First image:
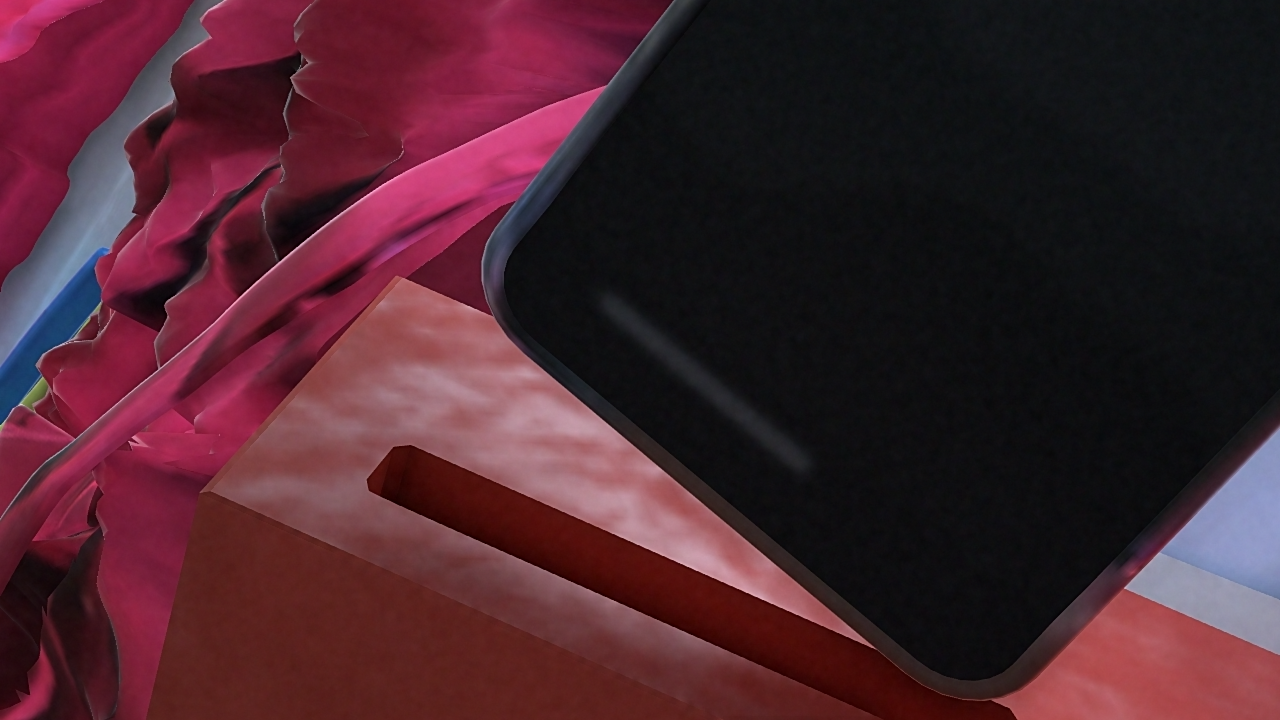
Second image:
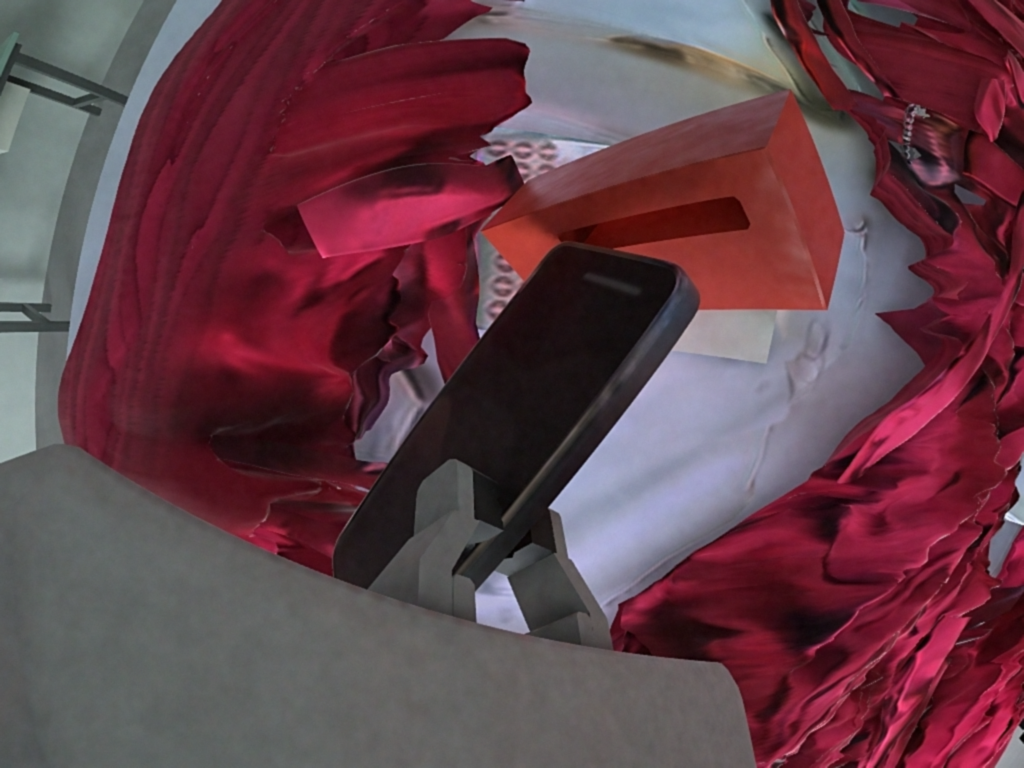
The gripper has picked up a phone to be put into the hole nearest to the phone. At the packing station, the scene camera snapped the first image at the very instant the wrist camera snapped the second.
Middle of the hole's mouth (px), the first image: [690, 600]
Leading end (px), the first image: [721, 504]
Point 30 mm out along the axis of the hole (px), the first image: [762, 395]
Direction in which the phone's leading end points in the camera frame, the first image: [-0.59, 0.69, 0.42]
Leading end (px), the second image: [621, 256]
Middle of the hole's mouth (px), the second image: [639, 229]
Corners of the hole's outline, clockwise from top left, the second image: [554, 234], [736, 194], [752, 228], [571, 256]
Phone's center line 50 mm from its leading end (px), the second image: [527, 380]
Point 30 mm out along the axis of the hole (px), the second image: [598, 289]
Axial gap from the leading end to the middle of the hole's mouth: 14.4 mm
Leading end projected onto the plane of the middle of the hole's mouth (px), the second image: [640, 229]
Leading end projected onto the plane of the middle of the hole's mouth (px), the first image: [688, 600]

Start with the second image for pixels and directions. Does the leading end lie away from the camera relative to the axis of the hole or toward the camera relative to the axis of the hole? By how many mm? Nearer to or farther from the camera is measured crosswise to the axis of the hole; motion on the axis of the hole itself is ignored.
Toward, 0.2 mm

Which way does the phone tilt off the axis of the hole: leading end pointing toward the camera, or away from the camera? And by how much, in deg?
Toward, 21°

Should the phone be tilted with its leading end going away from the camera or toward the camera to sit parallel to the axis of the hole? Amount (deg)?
Away, 21°

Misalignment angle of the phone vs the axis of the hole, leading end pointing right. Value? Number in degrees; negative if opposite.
2

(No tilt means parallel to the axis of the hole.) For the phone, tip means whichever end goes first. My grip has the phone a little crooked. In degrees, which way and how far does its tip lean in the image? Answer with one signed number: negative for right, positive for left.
-2°
